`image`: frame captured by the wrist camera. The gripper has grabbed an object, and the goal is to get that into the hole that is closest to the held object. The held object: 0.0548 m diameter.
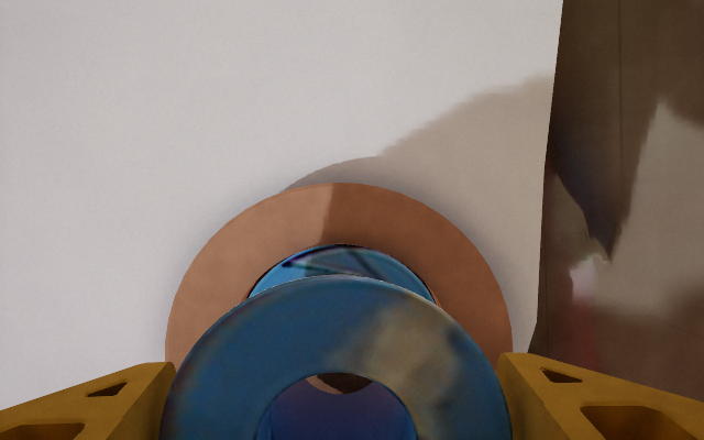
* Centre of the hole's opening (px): [339, 357]
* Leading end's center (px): [340, 347]
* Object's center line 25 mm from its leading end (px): [339, 380]
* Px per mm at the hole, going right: 3.8
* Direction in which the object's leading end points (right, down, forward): [-0.01, -0.03, 1.00]
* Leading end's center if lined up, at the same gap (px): [339, 359]
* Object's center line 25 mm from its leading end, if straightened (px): [340, 383]
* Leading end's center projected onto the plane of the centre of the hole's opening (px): [340, 345]

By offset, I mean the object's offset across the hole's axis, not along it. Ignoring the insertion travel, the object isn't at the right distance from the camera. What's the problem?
It's too close to the camera.

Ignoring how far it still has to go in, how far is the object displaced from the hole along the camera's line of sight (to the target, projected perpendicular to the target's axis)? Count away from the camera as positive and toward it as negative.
-3 mm

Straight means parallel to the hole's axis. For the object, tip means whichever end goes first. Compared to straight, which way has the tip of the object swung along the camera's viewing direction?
Away from the camera
